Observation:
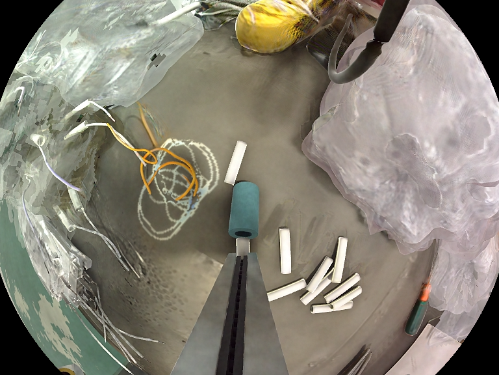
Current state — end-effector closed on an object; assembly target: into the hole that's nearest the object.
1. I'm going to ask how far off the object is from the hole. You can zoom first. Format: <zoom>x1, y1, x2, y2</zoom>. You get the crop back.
<zoom>190, 200, 290, 300</zoom>
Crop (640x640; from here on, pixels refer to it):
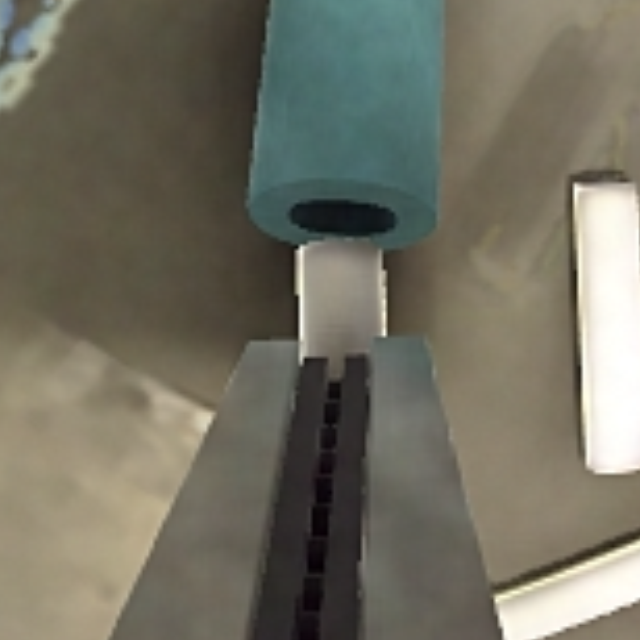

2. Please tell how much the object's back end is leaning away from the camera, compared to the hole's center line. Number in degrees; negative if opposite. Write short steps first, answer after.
If it were straight, the object would be seen about 69° from end-on
It's seen about 75° from end-on
Its back end leans 75 - 69 = 6° farther from the camera, so its leading end points closer to the camera
Answer: 6

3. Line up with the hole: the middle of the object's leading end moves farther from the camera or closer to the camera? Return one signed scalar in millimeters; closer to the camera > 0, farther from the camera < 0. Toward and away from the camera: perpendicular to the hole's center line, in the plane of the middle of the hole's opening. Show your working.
Leading end at x=339, y=246, hole at x=342, y=218
Gap along the axis ≈ 3.5 mm
Pushed straight in, it lands at x=341, y=212
Its miss has a component of 6.1 px closer to the camera
Scale that way ≈ 4.05 px/mm
Offset = 6.1 / 4.05 = 1.5 mm
Answer: -1.5

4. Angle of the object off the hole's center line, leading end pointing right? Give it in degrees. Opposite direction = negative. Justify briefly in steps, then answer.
Leading end at x=339, y=246
10 mm back along its center line: x=343, y=351
If it were straight, that would be at x=332, y=348
The difference has a component of 10.8 px right
At about 11.14 px/mm, that's 10.8 / 11.14 = 1.0 mm
Its back end leans asin(1.0 / 10) = 6° that way, so its leading end points left
Answer: -6
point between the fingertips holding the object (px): x=343, y=472
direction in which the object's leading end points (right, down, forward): [-0.05, -0.85, 0.52]
